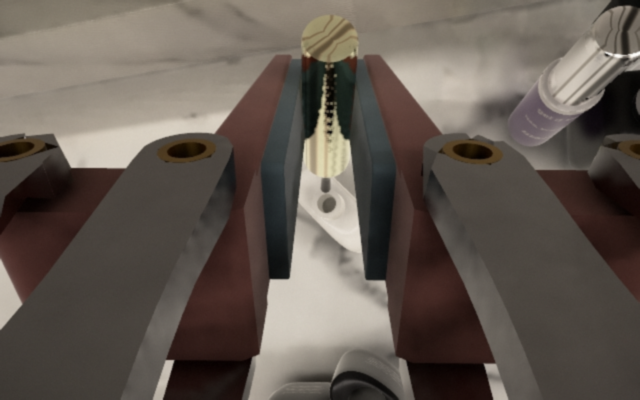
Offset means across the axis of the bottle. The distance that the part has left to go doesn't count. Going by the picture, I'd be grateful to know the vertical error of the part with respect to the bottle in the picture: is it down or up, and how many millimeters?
Up, 5.9 mm
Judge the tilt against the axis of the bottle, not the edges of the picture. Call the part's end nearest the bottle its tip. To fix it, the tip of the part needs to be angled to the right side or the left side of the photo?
It needs to be angled to the right side.
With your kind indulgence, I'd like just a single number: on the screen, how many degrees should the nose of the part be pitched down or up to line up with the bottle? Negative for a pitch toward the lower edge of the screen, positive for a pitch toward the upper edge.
+9°
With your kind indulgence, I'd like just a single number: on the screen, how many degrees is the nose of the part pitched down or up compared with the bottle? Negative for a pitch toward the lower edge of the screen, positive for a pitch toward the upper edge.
-9°
